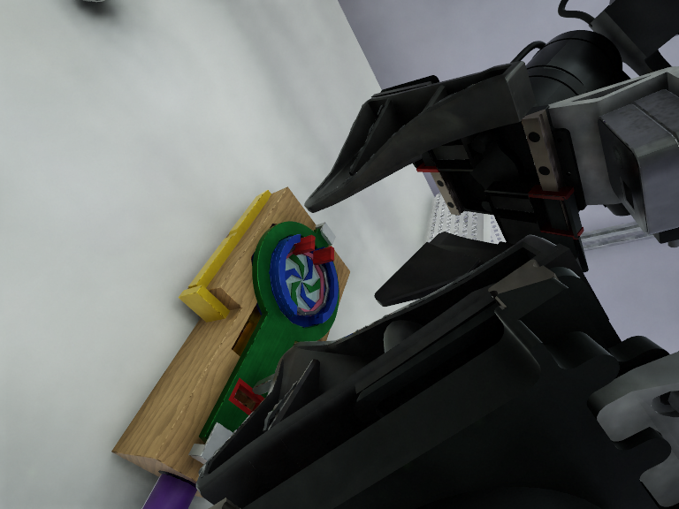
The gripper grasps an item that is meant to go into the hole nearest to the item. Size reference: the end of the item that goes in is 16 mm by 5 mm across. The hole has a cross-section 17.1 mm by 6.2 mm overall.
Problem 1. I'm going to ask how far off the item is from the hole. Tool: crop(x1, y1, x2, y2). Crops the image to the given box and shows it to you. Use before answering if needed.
crop(210, 350, 310, 450)
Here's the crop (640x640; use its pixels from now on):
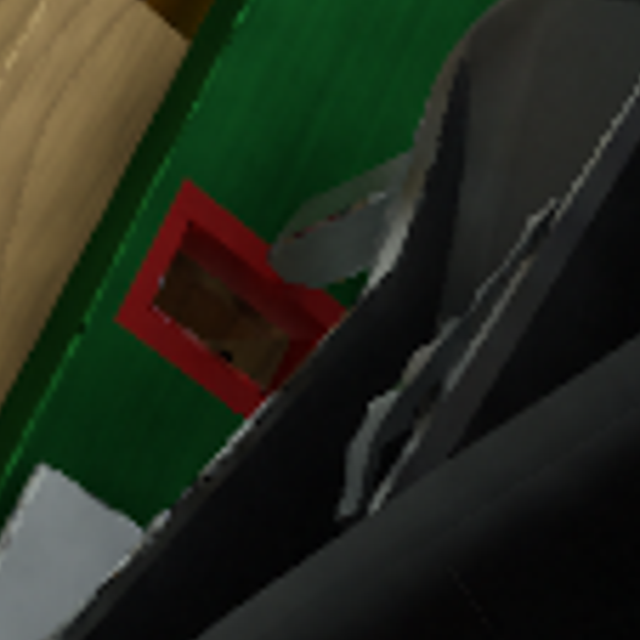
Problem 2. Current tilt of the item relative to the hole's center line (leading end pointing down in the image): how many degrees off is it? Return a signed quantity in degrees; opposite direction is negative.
15
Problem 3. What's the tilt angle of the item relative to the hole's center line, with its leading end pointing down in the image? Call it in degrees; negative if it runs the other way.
15
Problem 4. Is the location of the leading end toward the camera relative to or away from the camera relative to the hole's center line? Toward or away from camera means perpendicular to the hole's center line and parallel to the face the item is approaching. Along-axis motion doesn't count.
Away
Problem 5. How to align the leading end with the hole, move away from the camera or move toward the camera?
Toward
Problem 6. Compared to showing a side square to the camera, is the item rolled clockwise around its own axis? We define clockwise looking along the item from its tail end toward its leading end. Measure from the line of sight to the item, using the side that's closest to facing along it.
No
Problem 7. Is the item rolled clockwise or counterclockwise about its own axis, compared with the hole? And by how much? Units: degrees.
Clockwise, 16 deg
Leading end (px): [323, 307]
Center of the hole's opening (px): [244, 320]
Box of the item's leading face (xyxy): [255, 229, 389, 386]
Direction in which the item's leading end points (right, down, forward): [-0.75, 0.48, 0.46]
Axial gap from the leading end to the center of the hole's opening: 6.5 mm
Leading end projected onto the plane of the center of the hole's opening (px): [268, 308]
